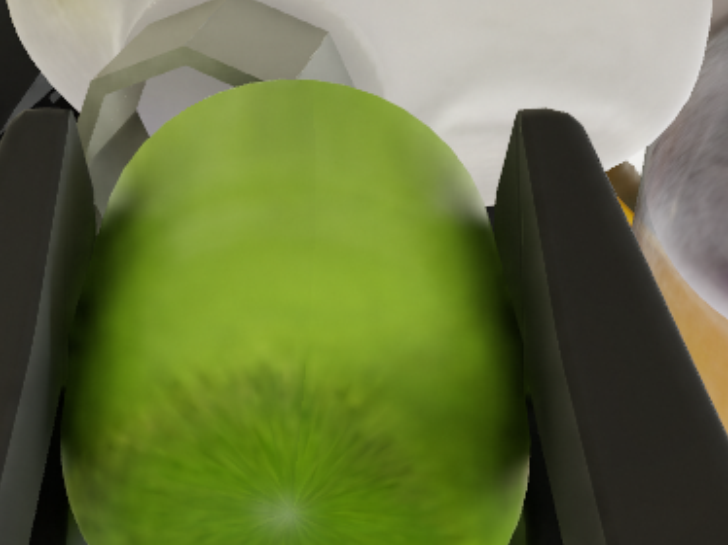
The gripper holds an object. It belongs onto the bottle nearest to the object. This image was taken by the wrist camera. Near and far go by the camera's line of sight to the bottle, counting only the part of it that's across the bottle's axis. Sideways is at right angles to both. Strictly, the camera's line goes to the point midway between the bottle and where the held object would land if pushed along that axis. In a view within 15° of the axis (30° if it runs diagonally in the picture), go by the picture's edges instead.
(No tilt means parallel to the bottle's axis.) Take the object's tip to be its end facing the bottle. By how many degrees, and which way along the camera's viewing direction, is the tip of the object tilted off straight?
10° away from the camera
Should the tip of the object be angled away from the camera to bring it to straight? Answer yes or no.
no
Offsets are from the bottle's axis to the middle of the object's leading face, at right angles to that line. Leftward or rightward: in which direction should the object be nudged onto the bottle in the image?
Leftward
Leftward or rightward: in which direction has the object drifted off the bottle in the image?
Rightward
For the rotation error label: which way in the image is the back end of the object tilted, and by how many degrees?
Right, 10°
